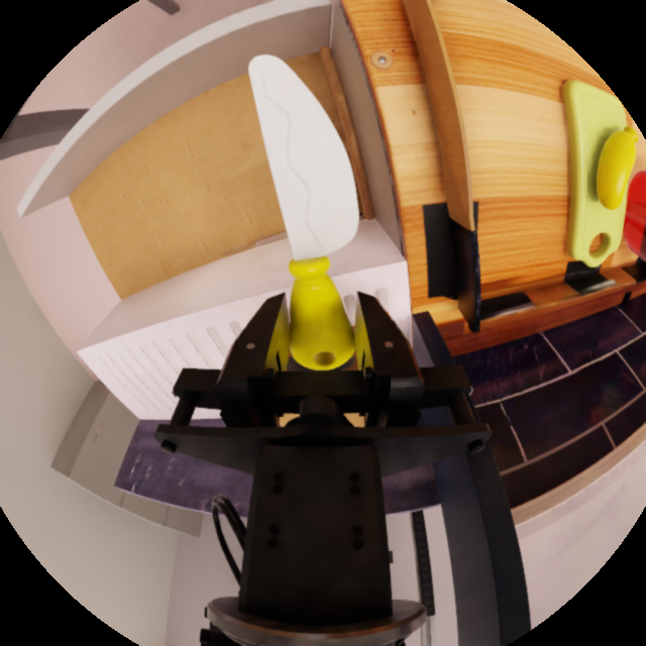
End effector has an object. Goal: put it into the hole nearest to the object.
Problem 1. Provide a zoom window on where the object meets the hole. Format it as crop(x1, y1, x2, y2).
crop(120, 40, 520, 440)
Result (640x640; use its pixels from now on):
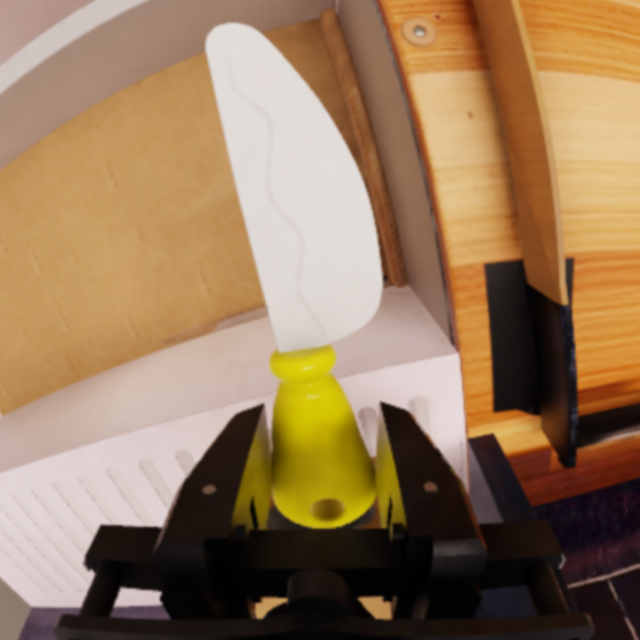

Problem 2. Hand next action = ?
Tilt the object's back end 3.6° right and 2.1° to the near side, pivoting on its leading end. Move the object 3 mm left and 6 mm to the far side. Then guide it straight in.
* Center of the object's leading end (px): [329, 522]
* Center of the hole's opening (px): [319, 515]
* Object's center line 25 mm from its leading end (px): [320, 461]
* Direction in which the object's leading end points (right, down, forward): [0.11, 0.81, 0.58]
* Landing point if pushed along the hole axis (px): [330, 527]
